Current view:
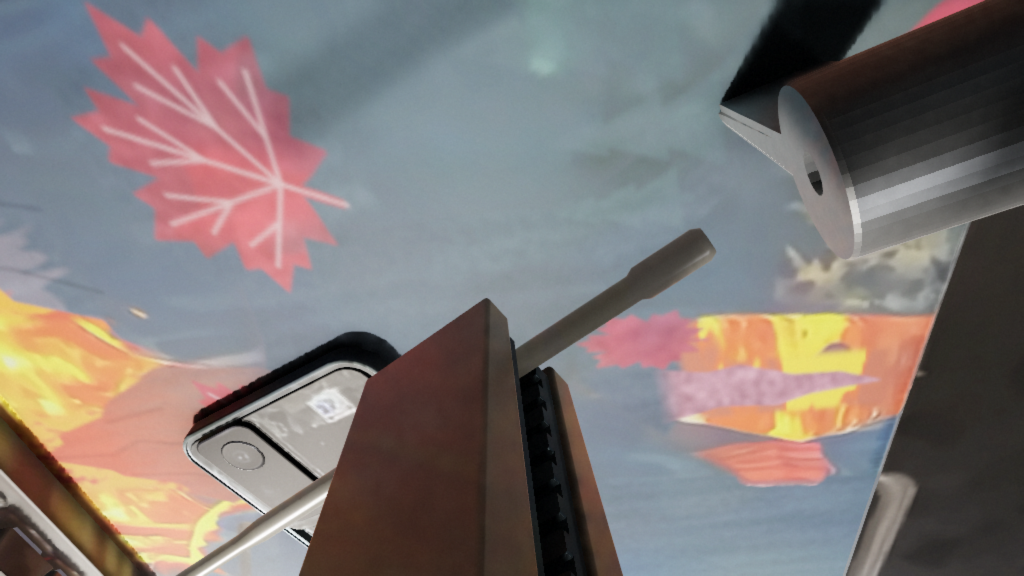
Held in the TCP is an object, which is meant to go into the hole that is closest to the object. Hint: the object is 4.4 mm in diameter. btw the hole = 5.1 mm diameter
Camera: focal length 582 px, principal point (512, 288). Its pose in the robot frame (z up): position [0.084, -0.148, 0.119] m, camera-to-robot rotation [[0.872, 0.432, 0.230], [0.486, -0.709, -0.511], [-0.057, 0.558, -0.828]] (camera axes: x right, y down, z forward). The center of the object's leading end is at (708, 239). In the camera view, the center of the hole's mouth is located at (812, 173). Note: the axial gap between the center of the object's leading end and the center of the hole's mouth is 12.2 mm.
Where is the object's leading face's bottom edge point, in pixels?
(719, 255)

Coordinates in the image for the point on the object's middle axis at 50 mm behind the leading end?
(384, 449)

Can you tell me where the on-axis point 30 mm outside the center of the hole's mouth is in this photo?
(554, 269)

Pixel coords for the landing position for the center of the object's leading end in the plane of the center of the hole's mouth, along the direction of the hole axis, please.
(819, 200)

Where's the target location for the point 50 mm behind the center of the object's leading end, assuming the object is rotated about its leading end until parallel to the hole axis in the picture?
(351, 366)

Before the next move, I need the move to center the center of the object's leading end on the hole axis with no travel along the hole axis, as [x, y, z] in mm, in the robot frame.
[-2.7, 1.9, -0.2]

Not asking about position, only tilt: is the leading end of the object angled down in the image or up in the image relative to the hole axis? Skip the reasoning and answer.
up

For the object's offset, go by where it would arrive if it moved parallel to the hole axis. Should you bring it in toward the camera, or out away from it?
In toward the camera

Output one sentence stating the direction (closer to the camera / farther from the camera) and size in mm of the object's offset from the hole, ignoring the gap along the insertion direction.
The object is 1.5 mm farther from the camera.

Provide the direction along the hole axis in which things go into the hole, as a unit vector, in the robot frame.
[0.58, 0.82, 0.00]

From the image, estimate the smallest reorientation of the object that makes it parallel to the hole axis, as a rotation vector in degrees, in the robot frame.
[7, -5, -11]

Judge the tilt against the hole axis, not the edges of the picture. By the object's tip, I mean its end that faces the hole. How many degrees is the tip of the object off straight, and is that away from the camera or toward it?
2°, away from the camera

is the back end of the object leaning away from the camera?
no
